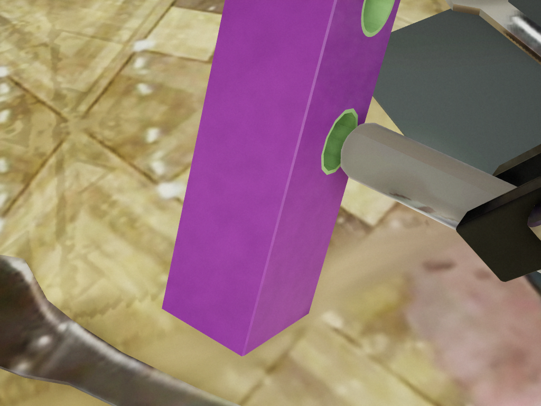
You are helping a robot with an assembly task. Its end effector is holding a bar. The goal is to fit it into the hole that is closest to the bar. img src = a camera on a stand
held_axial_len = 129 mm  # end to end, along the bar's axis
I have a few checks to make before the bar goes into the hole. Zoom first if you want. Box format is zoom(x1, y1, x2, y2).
zoom(280, 20, 480, 220)
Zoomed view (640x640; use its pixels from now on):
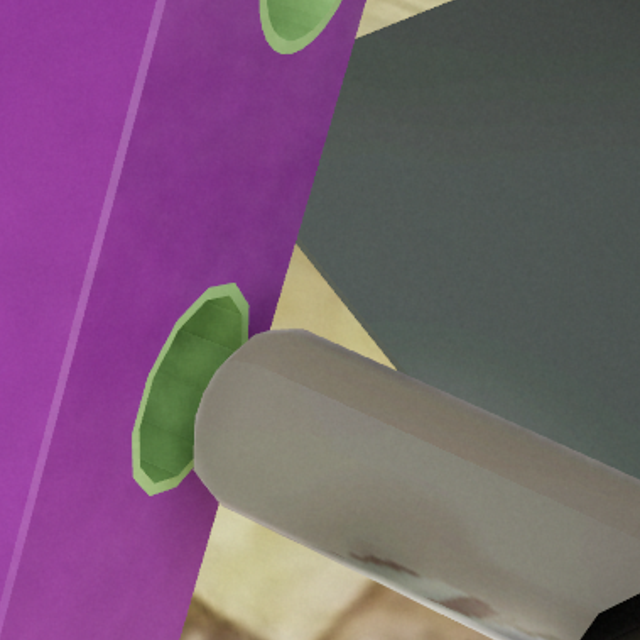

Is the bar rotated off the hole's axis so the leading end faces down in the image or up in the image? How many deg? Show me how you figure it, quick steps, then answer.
Leading end at (213, 393)
30 mm back along its center line: (471, 518)
If it were straight, that would be at (476, 500)
The difference has a component of 18.5 px down in the image
At about 10.26 px/mm, that's 18.5 / 10.26 = 1.8 mm
Its back end leans asin(1.8 / 30) = 3° that way, so its leading end points up in the image
=> 3 degrees up

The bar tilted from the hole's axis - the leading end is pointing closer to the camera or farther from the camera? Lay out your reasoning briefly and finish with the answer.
Leading end at (213, 393)
30 mm back along its center line: (471, 518)
If it were straight, that would be at (476, 500)
The difference has a component of 3.4 px farther from the camera
At about 2.77 px/mm, that's 3.4 / 2.77 = 1.2 mm
Its back end leans asin(1.2 / 30) = 2° that way, so its leading end points closer to the camera
=> Closer

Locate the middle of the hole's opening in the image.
(191, 390)

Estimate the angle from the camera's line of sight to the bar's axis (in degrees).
70

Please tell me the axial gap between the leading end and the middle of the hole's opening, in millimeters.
2.3
